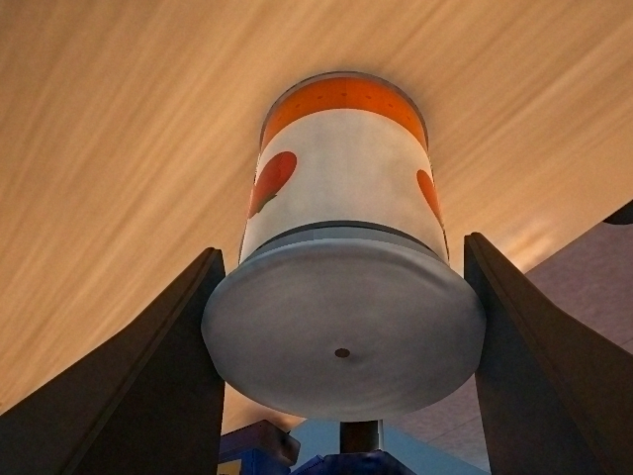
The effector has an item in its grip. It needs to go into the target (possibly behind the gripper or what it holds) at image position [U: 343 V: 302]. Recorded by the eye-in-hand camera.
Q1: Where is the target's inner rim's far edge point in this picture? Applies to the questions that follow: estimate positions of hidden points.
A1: (343, 363)

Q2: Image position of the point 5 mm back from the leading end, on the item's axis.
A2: (342, 339)

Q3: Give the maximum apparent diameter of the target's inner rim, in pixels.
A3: 207

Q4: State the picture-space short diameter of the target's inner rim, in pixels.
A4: 137

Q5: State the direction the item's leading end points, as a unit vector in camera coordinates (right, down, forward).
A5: [0.04, -0.68, 0.73]

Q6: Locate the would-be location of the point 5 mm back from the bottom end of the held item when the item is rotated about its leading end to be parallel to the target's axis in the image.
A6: (343, 339)

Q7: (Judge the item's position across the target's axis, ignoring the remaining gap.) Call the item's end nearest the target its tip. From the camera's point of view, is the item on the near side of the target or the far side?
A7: The near side.
